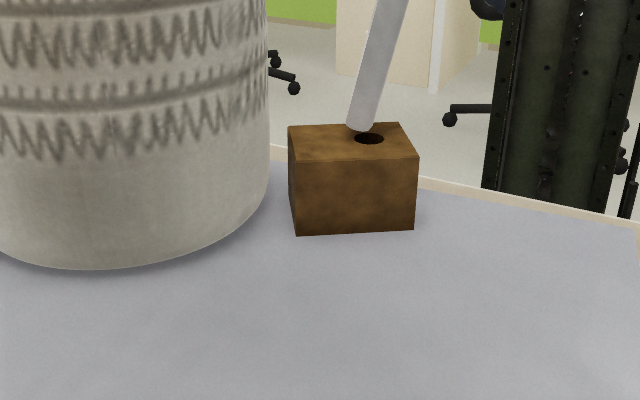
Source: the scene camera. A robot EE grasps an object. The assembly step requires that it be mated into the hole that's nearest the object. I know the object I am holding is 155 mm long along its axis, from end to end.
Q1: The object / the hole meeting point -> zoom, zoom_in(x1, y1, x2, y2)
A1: zoom_in(270, 20, 430, 180)
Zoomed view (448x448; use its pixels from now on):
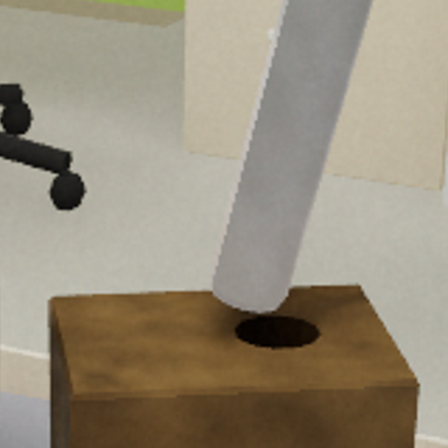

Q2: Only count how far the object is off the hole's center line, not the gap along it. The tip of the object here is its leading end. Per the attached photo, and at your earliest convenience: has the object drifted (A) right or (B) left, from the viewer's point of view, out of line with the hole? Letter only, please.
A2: B

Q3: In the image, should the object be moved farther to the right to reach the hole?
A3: Yes
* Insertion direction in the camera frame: [-0.01, 0.88, 0.47]
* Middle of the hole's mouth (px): x=277, y=331
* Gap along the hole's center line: 3.1 mm
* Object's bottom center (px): x=244, y=299
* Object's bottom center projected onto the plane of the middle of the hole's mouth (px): x=243, y=327

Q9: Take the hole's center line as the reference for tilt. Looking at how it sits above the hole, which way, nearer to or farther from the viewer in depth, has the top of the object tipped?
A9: Toward the viewer

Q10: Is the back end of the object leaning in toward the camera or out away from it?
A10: toward
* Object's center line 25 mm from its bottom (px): x=311, y=59

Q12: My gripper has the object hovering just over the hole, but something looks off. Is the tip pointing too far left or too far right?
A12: Too far left.

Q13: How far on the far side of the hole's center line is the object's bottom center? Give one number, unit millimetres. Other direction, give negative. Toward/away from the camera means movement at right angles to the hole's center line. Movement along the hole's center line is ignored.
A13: 0.7
